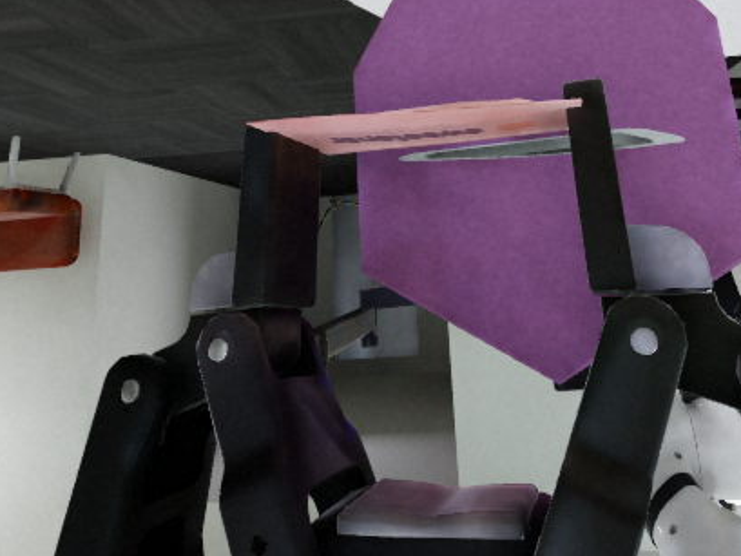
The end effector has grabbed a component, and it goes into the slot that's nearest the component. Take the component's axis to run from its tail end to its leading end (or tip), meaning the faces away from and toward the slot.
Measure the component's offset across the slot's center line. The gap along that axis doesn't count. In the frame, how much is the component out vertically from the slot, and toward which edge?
2.7 mm, toward the bottom edge
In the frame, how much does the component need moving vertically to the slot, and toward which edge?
2.7 mm, toward the top edge
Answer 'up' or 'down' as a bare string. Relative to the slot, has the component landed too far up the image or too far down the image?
down
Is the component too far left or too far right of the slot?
left
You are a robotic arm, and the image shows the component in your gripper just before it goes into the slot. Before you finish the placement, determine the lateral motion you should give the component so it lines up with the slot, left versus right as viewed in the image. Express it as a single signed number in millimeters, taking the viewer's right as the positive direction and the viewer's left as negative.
+18.2 mm
